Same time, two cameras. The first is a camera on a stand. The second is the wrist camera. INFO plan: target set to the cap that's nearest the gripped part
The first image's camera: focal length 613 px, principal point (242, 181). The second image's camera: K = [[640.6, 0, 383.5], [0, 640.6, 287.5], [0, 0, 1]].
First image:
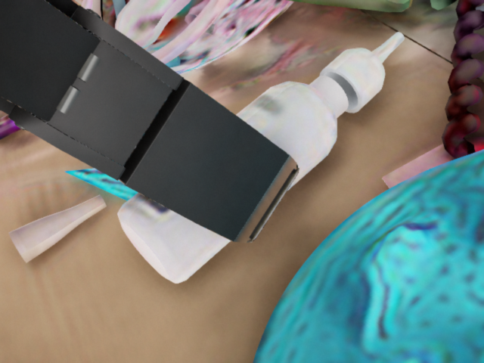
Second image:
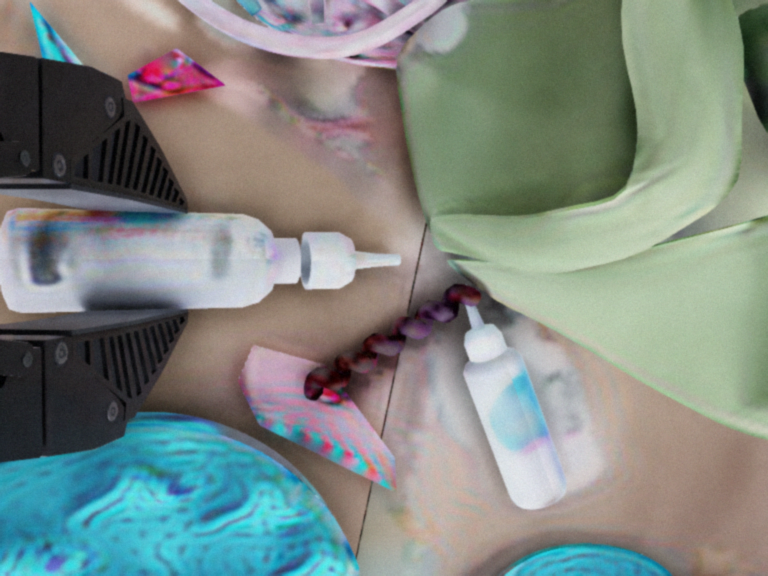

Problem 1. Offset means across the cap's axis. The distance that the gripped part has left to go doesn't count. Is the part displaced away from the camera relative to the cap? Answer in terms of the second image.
No

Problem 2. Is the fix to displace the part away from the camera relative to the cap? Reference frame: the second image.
Yes

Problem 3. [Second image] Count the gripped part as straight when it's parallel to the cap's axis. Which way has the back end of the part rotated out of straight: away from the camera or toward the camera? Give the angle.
Toward the camera, 2°
